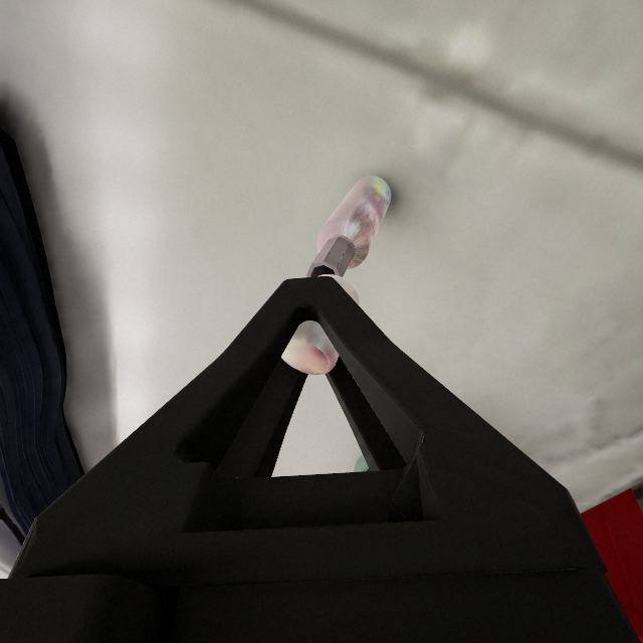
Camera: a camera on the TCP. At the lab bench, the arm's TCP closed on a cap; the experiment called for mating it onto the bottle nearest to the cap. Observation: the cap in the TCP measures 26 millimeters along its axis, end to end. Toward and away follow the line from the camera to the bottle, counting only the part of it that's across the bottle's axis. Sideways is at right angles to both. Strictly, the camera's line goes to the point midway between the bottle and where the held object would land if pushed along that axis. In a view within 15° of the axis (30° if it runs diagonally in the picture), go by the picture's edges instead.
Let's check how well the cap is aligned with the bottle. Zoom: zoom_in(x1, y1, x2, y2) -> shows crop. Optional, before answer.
zoom_in(280, 210, 440, 370)
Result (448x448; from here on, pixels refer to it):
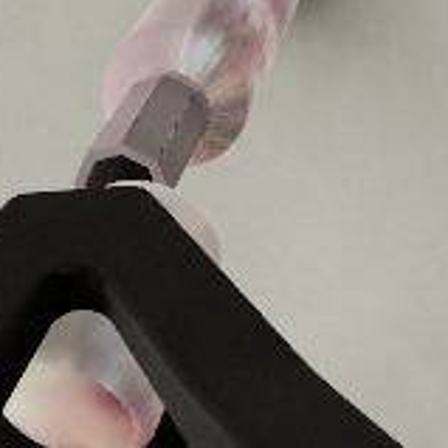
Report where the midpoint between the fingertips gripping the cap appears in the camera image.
[87, 266]
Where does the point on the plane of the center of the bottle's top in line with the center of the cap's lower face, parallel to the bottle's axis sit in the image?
[185, 168]
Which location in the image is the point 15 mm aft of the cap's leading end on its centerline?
[106, 331]
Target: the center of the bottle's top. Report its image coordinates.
[121, 189]
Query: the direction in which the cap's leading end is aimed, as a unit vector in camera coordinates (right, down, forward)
[0.33, -0.69, 0.64]
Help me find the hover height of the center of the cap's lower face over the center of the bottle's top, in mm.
16.6
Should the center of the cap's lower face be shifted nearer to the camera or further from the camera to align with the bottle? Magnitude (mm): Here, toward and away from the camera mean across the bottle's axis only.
7.1 mm further
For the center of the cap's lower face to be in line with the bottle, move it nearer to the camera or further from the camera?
Further
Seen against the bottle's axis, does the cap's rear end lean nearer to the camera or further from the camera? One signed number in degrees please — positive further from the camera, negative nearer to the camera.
+12
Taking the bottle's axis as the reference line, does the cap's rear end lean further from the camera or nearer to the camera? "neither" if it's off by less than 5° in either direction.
Further
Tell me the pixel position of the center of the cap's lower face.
[152, 236]
